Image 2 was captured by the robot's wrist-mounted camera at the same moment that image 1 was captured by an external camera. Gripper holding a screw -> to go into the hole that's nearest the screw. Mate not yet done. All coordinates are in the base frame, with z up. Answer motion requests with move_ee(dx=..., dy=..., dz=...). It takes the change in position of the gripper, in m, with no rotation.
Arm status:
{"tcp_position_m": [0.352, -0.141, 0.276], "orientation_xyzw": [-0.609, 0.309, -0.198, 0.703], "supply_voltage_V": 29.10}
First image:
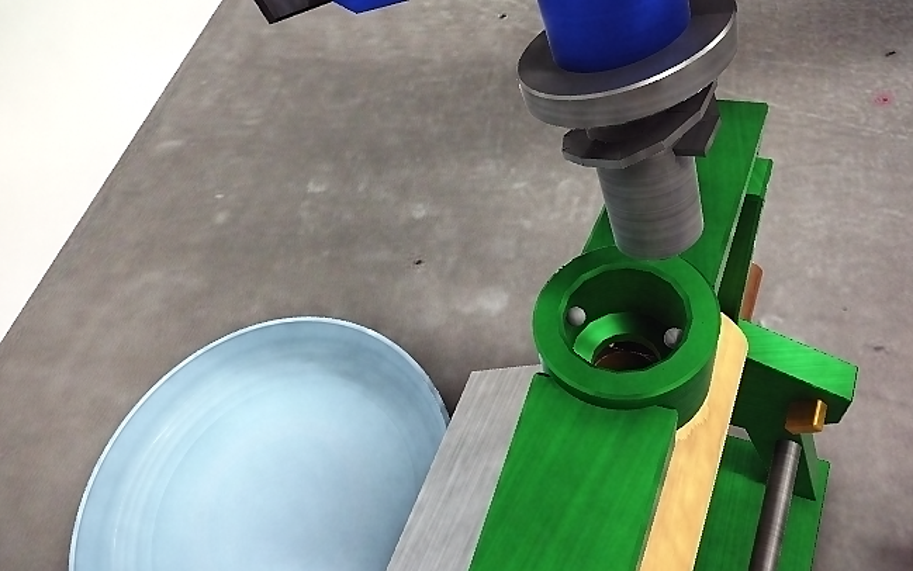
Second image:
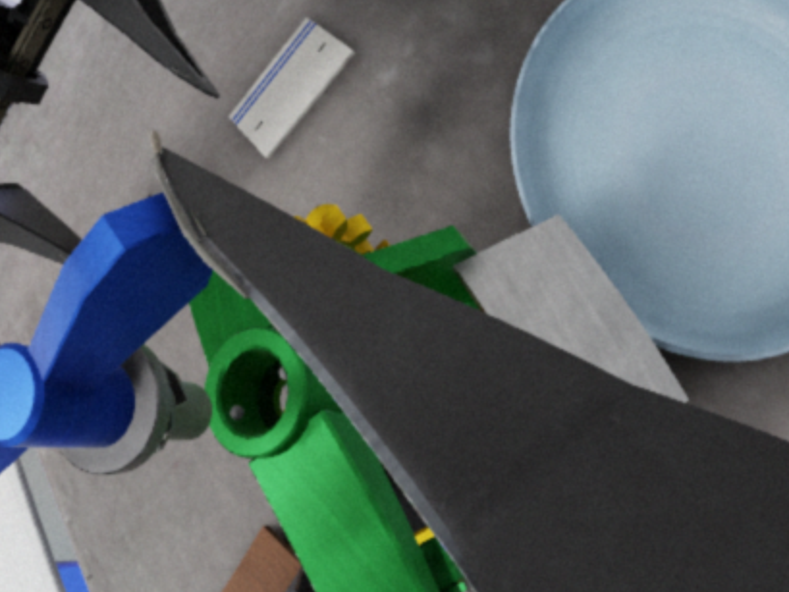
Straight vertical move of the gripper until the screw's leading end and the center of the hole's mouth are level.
move_ee(dx=0.000, dy=0.000, dz=-0.017)

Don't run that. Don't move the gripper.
move_ee(dx=0.000, dy=0.000, dz=0.000)
